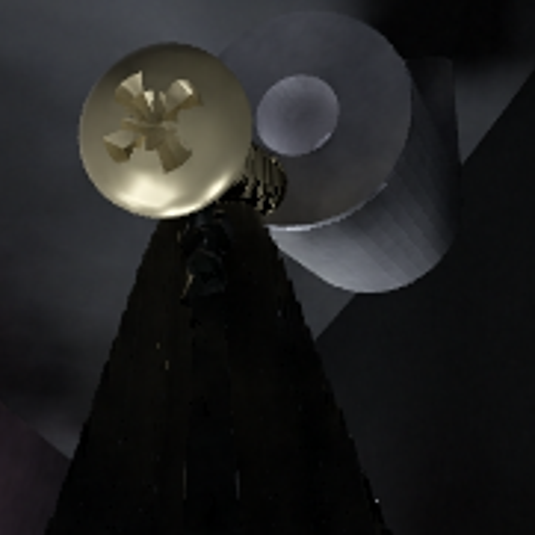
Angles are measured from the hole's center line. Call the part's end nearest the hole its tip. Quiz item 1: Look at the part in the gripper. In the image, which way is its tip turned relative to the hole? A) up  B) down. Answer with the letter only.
A
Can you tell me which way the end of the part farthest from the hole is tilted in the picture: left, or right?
Right
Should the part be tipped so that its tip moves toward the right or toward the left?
Its tip should move toward the right.
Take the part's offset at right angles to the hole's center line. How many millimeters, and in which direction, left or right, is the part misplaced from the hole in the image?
4 mm, left
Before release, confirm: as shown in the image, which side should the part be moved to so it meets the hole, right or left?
Right
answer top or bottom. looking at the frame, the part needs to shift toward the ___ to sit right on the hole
top
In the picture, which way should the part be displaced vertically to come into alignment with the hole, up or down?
Up
